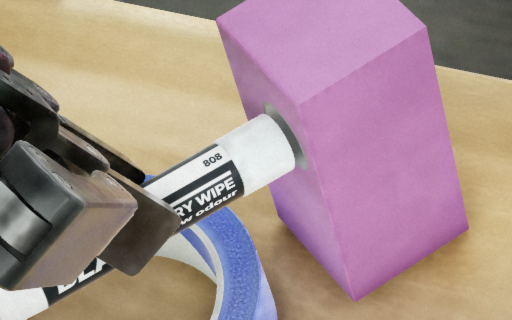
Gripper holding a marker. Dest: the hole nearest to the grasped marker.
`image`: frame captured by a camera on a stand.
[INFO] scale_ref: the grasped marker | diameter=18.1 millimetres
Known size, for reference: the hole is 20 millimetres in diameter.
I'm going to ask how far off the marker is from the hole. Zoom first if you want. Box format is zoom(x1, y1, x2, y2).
zoom(90, 0, 330, 240)
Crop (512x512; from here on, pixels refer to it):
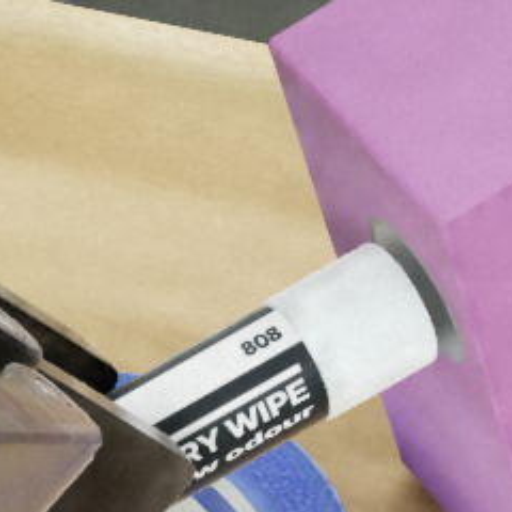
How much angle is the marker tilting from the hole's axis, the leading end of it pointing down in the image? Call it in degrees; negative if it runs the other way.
+2
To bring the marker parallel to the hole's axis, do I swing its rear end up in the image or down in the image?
Down
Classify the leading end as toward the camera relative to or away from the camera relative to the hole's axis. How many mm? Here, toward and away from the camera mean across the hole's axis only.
0 mm
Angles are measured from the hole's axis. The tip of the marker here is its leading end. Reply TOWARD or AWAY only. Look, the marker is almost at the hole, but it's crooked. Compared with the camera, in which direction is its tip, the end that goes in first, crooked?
AWAY
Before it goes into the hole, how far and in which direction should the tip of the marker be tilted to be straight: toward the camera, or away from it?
4° toward the camera
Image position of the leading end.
(400, 301)
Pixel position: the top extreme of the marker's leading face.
(367, 242)
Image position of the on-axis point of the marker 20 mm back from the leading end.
(275, 373)
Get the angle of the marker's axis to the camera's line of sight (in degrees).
73
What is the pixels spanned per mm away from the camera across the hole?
1.7
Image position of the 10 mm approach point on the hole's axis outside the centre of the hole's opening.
(354, 328)
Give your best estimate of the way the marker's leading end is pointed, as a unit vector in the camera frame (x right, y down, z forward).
[0.83, -0.48, 0.28]
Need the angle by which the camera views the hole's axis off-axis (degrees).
77
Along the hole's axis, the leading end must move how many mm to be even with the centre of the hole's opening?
3 mm
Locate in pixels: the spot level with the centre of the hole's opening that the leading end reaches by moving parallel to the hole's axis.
(417, 291)
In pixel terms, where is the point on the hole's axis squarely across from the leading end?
(400, 299)
